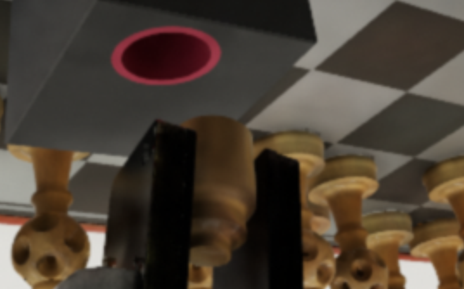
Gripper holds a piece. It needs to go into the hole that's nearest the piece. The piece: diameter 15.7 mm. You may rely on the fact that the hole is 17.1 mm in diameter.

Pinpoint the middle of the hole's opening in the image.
[166, 57]
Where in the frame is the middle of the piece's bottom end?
[212, 136]
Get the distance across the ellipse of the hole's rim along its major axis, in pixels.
90 px
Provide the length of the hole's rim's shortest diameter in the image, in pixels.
48 px
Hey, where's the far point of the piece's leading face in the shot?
[213, 158]
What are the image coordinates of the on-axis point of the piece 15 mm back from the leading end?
[209, 211]
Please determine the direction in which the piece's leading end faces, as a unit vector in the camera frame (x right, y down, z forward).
[-0.01, -0.73, 0.68]
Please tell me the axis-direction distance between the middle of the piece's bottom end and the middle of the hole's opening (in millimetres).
17.6 mm
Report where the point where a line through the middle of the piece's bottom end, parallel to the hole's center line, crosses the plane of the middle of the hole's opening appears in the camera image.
[203, 54]
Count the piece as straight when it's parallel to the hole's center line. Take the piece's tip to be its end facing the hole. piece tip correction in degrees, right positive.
-7.5
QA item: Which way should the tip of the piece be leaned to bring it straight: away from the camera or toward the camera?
The tip should be leaned 8.3° toward the camera.
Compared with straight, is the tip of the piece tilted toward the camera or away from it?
The tip is tilted 8.3° away from the camera.
